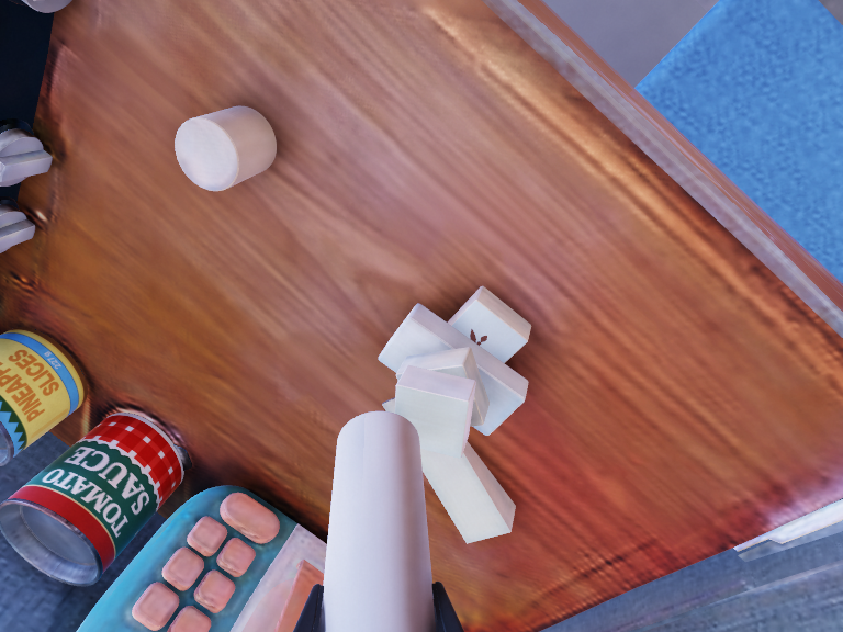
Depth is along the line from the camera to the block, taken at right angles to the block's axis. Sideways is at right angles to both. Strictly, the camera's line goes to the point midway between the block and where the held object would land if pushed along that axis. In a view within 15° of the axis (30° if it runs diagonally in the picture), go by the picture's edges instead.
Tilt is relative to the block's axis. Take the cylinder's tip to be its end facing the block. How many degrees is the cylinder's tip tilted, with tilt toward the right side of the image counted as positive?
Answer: -19.6°
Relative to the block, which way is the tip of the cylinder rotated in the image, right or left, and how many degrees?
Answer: Left, 19.6 degrees
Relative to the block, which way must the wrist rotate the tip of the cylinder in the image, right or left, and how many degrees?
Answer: Right, 19.6 degrees
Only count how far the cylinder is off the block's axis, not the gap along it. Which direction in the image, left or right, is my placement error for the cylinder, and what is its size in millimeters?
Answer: Left, 14.1 mm
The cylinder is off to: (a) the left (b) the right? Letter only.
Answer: a
